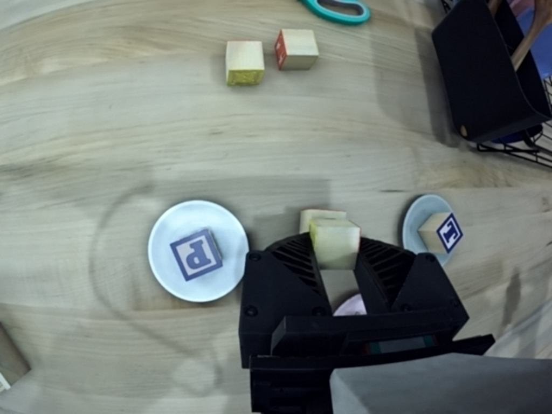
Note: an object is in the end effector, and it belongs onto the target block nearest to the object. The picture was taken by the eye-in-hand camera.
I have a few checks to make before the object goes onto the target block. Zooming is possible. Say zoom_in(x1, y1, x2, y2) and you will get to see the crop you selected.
zoom_in(260, 200, 380, 320)
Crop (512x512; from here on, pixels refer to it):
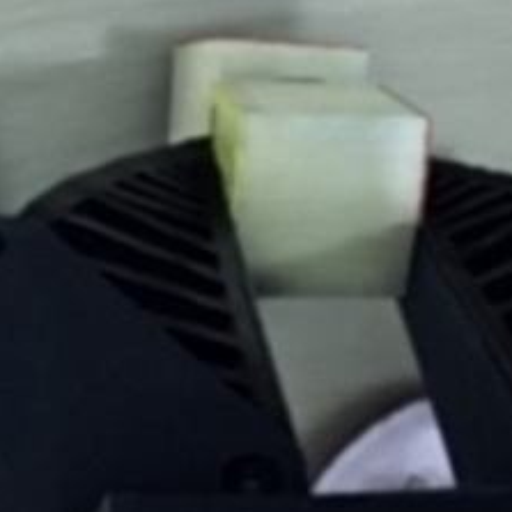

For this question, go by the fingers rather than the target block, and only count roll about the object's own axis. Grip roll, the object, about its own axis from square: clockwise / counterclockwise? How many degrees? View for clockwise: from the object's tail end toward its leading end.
0 degrees

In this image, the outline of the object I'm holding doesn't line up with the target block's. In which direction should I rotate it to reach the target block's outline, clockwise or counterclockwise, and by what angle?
Clockwise, 2°.

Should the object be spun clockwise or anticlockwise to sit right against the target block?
clockwise

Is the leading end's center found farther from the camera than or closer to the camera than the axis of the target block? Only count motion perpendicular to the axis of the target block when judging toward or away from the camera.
Closer

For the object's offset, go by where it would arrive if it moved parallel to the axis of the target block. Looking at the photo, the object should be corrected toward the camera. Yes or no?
No

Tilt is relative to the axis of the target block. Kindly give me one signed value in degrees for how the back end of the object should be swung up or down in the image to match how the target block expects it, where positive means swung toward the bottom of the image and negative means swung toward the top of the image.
-12°

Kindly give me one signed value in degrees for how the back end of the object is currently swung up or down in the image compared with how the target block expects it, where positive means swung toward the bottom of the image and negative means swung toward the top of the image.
+12°

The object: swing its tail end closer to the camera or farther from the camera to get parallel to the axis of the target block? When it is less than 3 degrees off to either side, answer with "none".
Farther

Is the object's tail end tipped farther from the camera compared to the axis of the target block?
No

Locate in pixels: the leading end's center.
[290, 163]

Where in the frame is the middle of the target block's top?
[292, 124]

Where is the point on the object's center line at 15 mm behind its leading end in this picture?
[309, 185]

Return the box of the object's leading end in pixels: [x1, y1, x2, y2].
[199, 78, 379, 242]

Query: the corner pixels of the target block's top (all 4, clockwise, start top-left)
[221, 34], [369, 45], [360, 209], [211, 205]

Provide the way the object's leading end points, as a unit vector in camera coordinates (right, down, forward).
[-0.03, -0.14, 0.99]

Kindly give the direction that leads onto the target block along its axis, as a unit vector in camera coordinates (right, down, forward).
[-0.21, 0.05, 0.98]

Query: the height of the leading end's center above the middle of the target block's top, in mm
6.4

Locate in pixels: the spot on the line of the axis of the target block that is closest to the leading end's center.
[306, 125]

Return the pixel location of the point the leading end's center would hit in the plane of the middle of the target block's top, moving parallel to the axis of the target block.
[276, 161]
